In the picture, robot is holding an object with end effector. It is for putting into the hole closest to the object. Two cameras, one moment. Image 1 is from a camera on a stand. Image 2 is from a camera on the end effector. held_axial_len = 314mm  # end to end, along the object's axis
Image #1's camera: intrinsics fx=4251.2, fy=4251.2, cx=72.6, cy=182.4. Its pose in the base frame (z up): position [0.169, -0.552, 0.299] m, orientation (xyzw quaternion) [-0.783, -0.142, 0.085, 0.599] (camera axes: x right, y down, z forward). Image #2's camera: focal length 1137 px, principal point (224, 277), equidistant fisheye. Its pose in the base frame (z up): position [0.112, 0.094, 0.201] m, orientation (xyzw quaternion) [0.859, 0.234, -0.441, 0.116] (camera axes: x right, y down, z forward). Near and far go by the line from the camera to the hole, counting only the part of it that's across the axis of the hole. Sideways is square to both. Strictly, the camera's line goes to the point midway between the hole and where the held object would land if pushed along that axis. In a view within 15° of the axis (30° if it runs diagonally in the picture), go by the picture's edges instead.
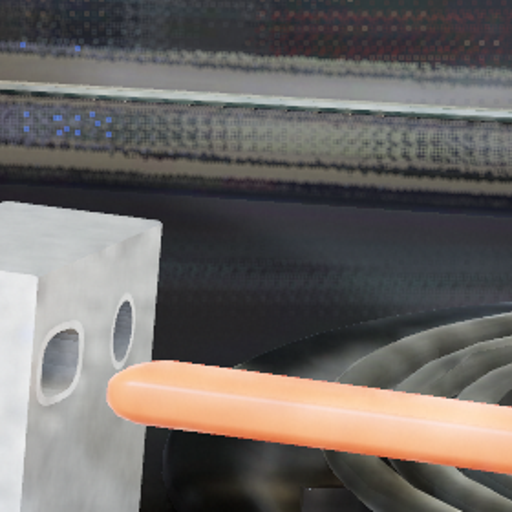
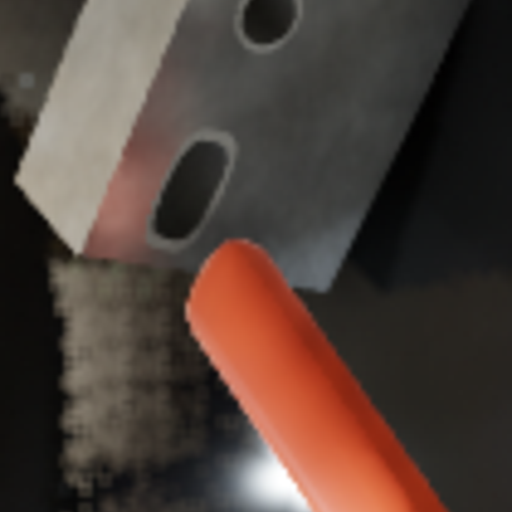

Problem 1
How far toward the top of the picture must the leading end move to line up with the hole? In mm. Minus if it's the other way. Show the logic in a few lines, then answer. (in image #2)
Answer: Leading end at (213, 268), hole at (190, 191)
Gap along the axis ≈ 11.8 mm
Pushed straight in, it lands at (177, 232)
Its miss has a component of 38.8 px toward the bottom of the picture
Scale that way ≈ 6.2 px/mm
Offset = 38.8 / 6.2 = 6.3 mm
Final answer: 6.3
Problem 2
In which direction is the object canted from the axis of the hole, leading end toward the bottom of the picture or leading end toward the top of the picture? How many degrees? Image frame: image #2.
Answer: up, 8 degrees
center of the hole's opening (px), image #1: (60, 362)
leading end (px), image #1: (118, 387)
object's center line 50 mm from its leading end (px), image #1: (431, 429)
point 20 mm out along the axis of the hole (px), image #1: (186, 380)
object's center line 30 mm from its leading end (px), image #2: (302, 400)
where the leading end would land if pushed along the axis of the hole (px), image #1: (43, 376)
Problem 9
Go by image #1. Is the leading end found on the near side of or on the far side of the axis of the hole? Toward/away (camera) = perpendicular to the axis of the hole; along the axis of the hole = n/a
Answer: near side
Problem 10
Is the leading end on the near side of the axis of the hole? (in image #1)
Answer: yes
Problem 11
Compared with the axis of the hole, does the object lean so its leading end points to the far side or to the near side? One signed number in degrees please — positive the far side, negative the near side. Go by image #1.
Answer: 8
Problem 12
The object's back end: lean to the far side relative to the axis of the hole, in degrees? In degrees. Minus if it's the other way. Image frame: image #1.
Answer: -8
